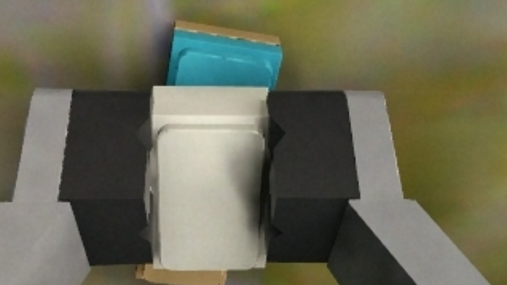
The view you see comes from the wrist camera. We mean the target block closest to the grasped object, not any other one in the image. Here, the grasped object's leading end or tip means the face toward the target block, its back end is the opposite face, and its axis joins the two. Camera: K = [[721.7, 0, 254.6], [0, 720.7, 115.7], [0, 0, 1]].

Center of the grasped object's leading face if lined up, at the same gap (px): [210, 161]

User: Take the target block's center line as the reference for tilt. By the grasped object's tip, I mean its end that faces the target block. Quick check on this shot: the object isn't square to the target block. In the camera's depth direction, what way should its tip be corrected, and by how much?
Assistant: Toward the camera, 3°
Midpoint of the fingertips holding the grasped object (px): [210, 108]
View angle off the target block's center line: 31 degrees
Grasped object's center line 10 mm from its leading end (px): [209, 198]
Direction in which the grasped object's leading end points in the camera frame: [-0.06, -0.43, 0.90]
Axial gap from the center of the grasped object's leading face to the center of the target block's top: 3.8 mm
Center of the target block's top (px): [210, 147]

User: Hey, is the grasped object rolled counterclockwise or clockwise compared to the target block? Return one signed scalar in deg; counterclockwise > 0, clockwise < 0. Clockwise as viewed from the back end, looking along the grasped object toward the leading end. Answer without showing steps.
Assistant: 9

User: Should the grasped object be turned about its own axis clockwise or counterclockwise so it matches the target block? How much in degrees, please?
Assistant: Clockwise, 9 degrees

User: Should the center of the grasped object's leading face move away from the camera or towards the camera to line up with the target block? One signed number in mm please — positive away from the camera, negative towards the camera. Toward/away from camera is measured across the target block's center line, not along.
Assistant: 0.0
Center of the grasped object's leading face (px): [209, 161]
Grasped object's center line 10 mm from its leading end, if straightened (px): [210, 201]
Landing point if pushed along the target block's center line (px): [209, 147]
